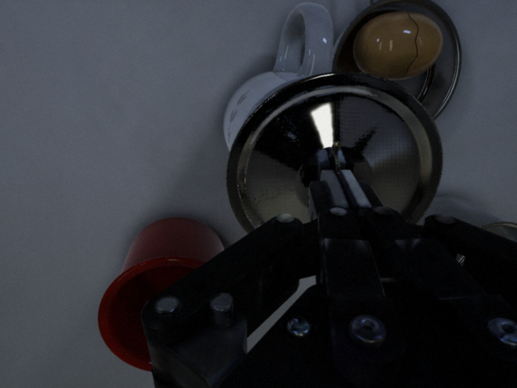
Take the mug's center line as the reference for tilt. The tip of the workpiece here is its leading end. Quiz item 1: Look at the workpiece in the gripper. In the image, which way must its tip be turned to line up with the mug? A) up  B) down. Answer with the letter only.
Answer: B
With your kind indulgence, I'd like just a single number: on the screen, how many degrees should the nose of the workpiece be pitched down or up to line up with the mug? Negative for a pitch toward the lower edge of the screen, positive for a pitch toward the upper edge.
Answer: -10°
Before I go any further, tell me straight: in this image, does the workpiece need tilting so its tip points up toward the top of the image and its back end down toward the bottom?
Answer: No
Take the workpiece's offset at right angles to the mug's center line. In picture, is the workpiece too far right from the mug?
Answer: Yes
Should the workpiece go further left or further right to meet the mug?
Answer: left
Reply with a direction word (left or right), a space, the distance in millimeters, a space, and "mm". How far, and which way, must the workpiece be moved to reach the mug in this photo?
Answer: left 2 mm
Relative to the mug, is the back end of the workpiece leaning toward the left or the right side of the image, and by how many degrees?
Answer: Toward the left side, 9 degrees
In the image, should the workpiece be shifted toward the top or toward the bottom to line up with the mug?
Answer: Toward the top
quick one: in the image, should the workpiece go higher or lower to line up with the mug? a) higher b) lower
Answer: a
